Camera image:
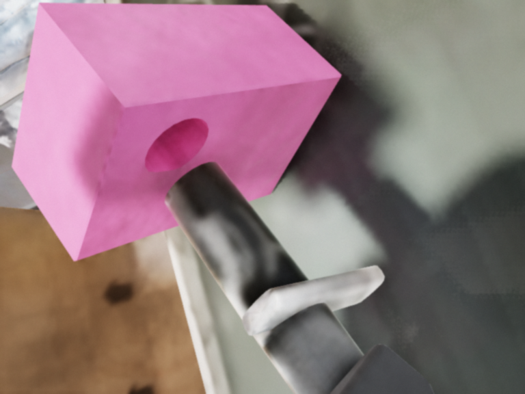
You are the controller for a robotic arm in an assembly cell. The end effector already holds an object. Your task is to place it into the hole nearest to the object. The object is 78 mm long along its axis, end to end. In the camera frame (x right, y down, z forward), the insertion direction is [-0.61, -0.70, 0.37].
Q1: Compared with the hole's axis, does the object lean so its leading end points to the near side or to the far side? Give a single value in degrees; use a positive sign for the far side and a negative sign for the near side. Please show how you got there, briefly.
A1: If it were straight, the object would be seen about 63° from end-on
It's seen about 67° from end-on
Its rear end leans 67 - 63 = 4° to the far side, so its leading end points to the near side
So: -4

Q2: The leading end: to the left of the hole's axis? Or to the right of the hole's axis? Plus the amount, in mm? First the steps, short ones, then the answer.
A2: Leading end at (192, 184), hole at (177, 147)
Gap along the axis ≈ 10.8 mm
Pushed straight in, it lands at (167, 154)
Its miss has a component of 12.3 px left
Scale that way ≈ 4.02 px/mm
Offset = 12.3 / 4.02 = 3.1 mm
So: 3.1 mm left
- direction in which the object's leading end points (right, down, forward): [-0.59, -0.75, 0.31]
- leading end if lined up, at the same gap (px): (202, 176)
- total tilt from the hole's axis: 5 deg
